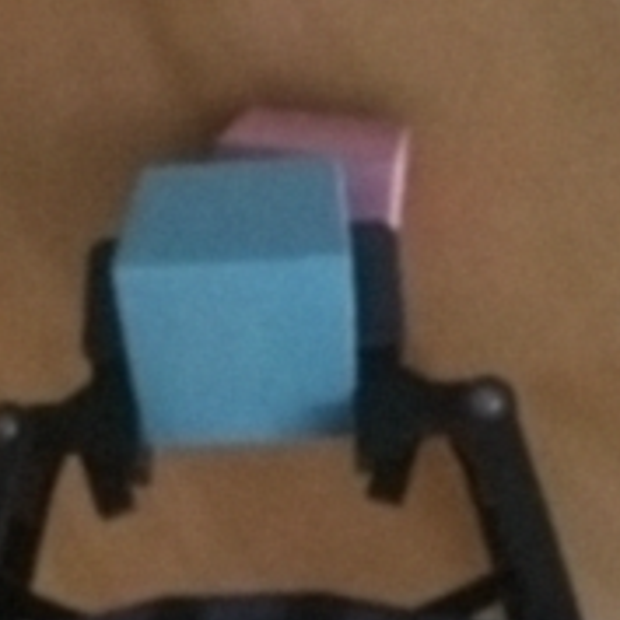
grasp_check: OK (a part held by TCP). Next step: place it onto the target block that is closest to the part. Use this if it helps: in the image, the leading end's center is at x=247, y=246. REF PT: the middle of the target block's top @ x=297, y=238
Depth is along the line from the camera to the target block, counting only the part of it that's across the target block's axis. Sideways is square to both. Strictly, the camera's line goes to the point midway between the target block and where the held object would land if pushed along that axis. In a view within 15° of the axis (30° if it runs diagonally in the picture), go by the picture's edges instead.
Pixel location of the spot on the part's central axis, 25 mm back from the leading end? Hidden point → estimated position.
x=241, y=337
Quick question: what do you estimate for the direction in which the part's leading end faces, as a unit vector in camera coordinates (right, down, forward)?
[0.05, -0.40, 0.91]
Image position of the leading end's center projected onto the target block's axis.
x=291, y=251
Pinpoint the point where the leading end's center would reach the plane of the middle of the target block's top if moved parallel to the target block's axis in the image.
x=255, y=233
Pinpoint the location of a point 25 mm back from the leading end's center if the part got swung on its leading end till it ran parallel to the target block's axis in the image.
x=207, y=305
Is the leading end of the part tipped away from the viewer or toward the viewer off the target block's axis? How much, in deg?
toward, 5°
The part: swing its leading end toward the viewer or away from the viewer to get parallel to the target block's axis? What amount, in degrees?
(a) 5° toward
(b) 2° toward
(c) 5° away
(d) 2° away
c
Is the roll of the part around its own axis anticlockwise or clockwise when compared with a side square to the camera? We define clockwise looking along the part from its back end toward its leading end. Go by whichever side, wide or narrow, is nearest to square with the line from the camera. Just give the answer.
anticlockwise
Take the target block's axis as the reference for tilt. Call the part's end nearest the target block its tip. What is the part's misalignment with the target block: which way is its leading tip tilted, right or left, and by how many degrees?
Left, 14 degrees
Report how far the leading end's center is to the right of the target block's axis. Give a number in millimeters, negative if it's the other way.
-6.3
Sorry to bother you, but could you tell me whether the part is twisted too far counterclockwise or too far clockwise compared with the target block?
Counterclockwise
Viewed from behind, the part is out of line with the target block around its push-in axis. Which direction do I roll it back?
Clockwise
